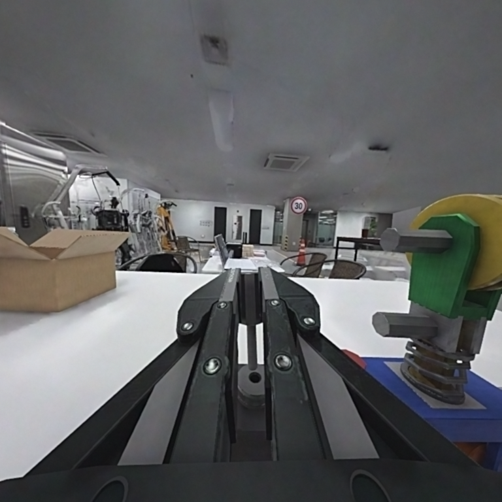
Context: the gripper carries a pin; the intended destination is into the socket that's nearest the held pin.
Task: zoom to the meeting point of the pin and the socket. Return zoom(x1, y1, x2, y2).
zoom(210, 290, 340, 420)
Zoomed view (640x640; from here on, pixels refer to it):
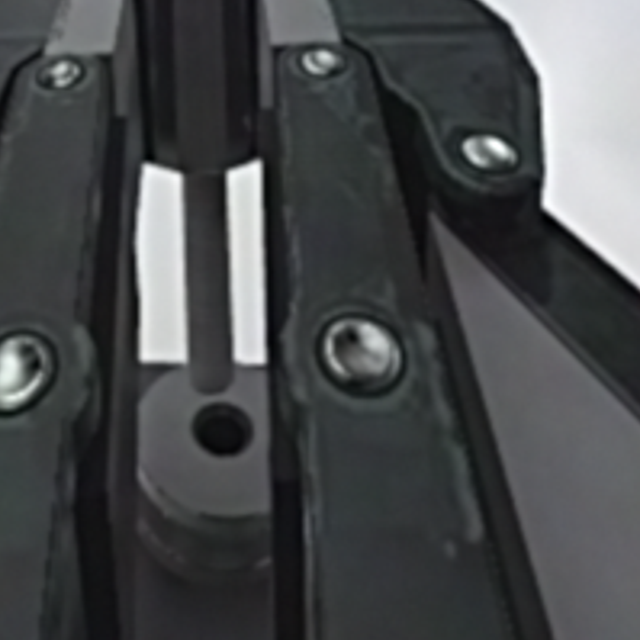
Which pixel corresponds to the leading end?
(211, 385)
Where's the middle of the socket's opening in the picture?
(222, 428)
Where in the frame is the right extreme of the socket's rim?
(249, 431)
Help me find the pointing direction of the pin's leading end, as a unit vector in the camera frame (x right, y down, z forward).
[0.04, 0.99, -0.16]
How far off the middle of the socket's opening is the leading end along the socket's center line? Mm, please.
15 mm
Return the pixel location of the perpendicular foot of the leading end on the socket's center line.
(228, 328)
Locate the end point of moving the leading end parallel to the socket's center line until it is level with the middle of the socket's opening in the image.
(205, 494)
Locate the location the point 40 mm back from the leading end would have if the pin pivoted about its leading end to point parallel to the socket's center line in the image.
(229, 70)
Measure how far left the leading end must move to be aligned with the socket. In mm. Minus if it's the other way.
-2
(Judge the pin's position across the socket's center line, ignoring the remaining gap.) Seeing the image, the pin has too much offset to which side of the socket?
The left
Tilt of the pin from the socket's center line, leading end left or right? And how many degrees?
right, 6 deg
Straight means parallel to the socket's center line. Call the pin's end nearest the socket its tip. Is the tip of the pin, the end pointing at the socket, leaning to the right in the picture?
Yes
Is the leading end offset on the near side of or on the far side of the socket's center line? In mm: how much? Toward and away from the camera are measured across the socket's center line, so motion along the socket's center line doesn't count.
near side, 9 mm
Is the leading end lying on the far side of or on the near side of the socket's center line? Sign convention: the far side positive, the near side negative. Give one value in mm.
-9
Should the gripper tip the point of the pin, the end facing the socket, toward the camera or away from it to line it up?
Away from it
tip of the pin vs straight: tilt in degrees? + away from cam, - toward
-16°
